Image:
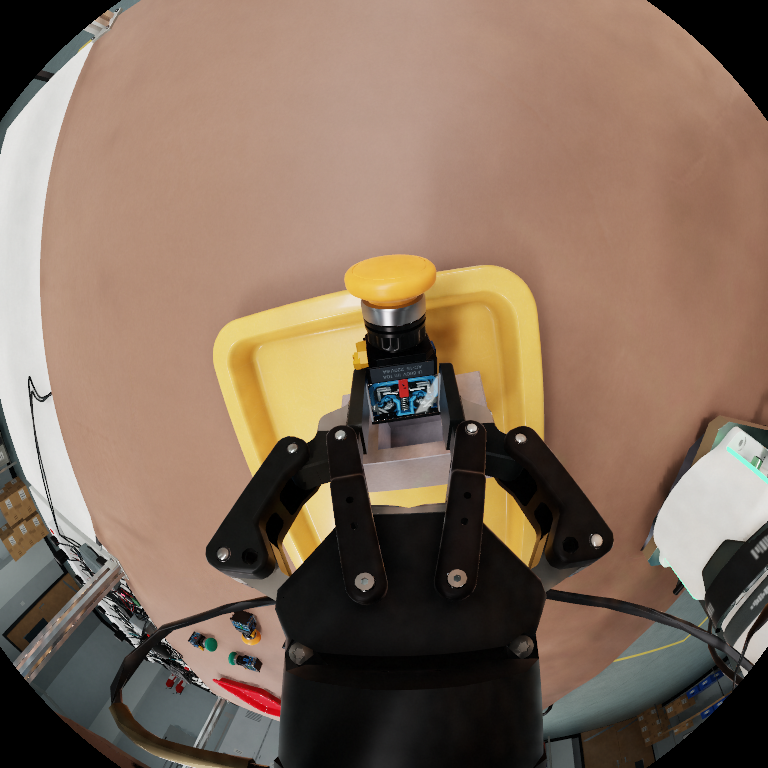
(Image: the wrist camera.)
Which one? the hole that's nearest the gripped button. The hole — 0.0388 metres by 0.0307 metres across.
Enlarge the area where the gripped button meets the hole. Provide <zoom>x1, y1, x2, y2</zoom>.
<zoom>230, 200, 510, 480</zoom>
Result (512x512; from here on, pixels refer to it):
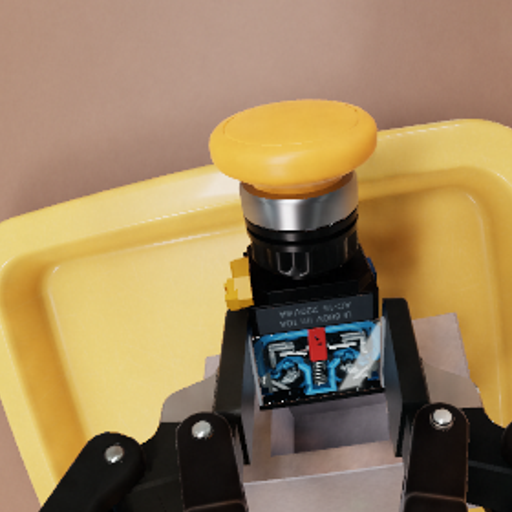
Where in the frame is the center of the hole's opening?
[327, 407]
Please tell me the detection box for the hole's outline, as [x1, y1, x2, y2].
[270, 360, 389, 456]
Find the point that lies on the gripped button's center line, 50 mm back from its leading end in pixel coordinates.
[302, 222]
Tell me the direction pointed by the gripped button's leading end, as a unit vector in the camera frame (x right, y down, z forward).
[0.11, 0.76, 0.64]
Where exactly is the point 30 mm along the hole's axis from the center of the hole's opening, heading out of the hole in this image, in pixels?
[304, 355]
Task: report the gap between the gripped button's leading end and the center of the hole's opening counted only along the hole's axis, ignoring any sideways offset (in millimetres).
22.1 mm
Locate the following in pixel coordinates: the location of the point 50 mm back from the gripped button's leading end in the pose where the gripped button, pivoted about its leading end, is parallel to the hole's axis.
[265, 251]
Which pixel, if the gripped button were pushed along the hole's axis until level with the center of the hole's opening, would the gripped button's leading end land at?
[332, 406]
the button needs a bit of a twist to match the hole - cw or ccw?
cw
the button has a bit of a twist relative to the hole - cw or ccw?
ccw
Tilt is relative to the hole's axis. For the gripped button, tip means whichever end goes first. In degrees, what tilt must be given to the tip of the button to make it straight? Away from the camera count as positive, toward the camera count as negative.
+8°
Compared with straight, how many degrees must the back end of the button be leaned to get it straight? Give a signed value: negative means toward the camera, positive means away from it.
-8°
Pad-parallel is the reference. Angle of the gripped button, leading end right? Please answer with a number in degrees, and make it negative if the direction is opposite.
2
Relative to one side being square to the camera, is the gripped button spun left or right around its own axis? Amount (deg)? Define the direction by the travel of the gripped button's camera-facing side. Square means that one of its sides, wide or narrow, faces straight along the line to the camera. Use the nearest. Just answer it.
Right, 4°
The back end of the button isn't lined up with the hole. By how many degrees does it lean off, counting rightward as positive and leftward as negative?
+13°
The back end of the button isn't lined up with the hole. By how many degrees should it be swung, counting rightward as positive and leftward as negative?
-13°
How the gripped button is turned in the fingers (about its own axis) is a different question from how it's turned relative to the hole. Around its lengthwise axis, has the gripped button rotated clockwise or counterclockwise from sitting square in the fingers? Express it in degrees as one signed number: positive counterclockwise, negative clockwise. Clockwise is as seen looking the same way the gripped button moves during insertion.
6
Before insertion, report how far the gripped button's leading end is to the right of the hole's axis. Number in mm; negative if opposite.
1.7
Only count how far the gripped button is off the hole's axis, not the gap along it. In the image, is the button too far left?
No
